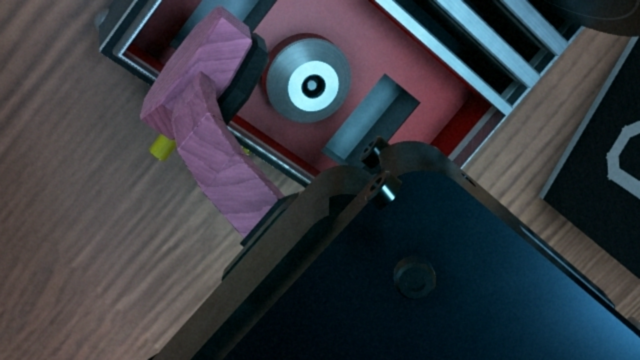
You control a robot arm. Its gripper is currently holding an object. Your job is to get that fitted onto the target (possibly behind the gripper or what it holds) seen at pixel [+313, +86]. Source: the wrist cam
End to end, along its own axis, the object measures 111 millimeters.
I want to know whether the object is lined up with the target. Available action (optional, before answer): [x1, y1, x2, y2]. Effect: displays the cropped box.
[160, 0, 480, 320]
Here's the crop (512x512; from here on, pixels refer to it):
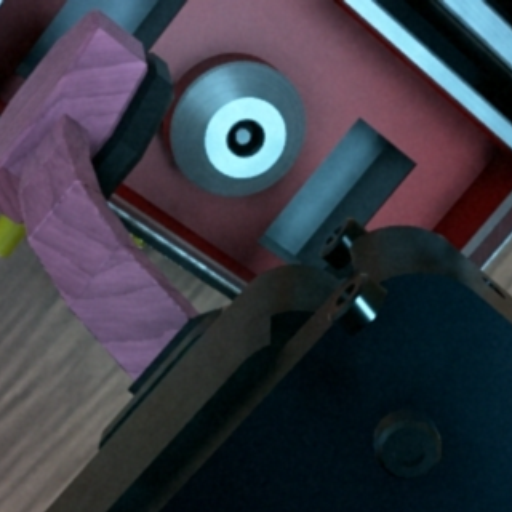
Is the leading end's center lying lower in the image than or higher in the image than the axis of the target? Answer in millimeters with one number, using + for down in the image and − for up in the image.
7.1
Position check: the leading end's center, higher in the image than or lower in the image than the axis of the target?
lower
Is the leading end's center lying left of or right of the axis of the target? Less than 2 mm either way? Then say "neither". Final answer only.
left
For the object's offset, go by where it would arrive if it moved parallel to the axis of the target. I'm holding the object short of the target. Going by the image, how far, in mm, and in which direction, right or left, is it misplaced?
15.0 mm, left
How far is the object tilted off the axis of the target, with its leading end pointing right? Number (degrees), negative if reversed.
8
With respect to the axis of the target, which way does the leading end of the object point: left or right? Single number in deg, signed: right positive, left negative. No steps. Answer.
8
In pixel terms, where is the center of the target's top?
[245, 138]
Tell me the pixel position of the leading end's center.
[215, 205]
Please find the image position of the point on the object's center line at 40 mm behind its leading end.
[235, 273]
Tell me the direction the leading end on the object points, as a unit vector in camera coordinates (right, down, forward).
[-0.14, -0.42, 0.90]
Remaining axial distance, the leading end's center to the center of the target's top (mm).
26.8 mm
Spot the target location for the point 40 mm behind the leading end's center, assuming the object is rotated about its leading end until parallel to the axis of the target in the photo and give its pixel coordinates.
[261, 273]
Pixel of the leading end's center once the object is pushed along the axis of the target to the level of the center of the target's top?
[191, 169]
